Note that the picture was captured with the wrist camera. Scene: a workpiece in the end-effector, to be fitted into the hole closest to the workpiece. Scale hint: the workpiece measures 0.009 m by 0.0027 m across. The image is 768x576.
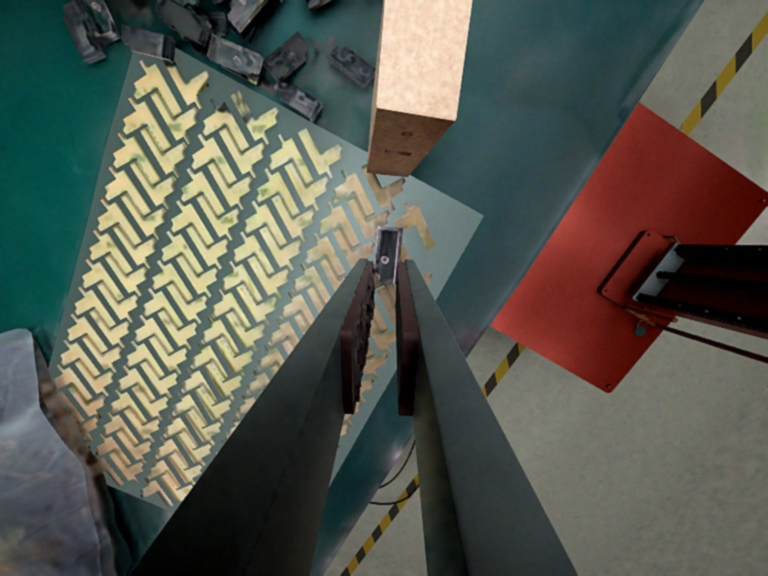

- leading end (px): (390, 227)
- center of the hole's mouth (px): (398, 152)
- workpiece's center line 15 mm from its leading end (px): (386, 268)
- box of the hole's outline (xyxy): [384, 149, 412, 156]
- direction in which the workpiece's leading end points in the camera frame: [0.09, -0.98, -0.18]
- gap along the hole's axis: 26 mm
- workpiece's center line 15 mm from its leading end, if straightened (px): (386, 268)
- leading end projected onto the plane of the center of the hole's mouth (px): (398, 149)
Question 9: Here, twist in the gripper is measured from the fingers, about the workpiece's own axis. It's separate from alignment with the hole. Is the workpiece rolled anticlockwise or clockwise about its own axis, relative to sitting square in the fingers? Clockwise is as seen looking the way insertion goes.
clockwise
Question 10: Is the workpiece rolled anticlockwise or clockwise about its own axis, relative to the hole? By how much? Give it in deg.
14° clockwise
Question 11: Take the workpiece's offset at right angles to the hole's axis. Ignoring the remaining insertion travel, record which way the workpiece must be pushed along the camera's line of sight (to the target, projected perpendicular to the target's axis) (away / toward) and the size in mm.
Away, 3 mm
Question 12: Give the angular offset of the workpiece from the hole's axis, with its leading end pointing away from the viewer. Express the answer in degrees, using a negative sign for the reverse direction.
0
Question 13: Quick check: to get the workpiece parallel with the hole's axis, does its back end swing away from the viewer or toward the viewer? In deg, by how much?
0°
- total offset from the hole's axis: 3 mm
